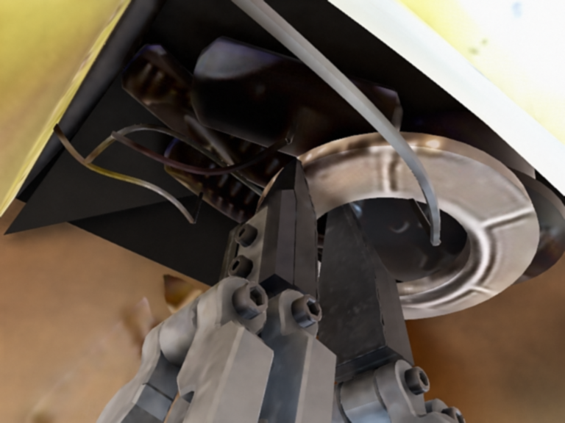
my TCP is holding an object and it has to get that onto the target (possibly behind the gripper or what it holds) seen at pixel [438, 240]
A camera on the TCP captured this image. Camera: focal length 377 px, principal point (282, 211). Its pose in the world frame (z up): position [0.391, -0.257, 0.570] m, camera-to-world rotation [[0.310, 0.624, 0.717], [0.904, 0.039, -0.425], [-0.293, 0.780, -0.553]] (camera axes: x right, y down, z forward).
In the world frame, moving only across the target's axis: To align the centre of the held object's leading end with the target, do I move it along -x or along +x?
+x
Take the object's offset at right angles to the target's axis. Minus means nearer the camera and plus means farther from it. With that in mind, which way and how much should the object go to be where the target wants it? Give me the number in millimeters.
+12.9 mm
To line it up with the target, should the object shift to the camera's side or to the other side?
the other side
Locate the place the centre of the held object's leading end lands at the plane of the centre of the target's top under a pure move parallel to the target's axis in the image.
(386, 215)
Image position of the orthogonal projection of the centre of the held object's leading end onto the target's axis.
(436, 265)
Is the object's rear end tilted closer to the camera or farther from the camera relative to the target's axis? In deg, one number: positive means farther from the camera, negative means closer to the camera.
-6
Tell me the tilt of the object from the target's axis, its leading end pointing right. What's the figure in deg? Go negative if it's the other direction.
-9
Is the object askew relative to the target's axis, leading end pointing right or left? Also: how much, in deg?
left, 9 deg
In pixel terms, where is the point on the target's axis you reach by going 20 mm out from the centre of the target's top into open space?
(435, 281)
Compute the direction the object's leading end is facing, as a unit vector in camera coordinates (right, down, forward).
[0.15, -0.72, 0.67]
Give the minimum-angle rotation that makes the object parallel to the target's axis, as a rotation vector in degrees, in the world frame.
[10, 5, 0]
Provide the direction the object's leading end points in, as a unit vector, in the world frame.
[0.08, -0.17, -0.98]
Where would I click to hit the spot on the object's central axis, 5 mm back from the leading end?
(382, 250)
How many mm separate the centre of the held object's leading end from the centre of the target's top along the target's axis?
12.7 mm
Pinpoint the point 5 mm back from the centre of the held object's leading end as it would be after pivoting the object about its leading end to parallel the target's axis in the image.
(380, 251)
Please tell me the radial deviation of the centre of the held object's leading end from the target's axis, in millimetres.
25.3 mm
